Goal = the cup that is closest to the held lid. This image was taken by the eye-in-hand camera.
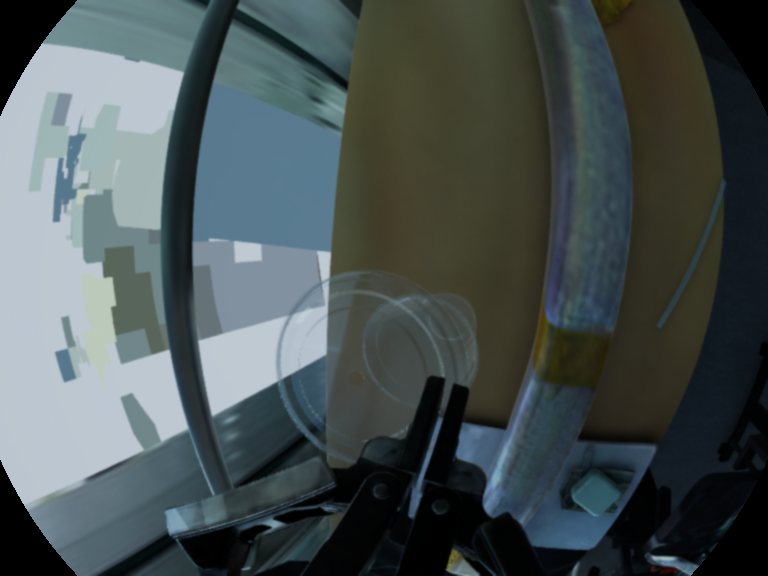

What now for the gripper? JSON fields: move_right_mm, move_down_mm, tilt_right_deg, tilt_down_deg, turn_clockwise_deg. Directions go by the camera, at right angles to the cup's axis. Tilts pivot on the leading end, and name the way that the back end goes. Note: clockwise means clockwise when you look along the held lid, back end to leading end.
{"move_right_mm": -1.8, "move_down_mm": 21.7, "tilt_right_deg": -6, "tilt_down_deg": 12, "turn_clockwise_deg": 0}
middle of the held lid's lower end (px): [362, 374]
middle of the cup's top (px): [416, 355]
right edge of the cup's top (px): [479, 364]
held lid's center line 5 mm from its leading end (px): [358, 377]
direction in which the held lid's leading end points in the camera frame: [0.32, 0.05, 0.95]
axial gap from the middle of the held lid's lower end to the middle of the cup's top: 0.081 m
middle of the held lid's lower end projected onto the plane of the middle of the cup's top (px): [419, 327]
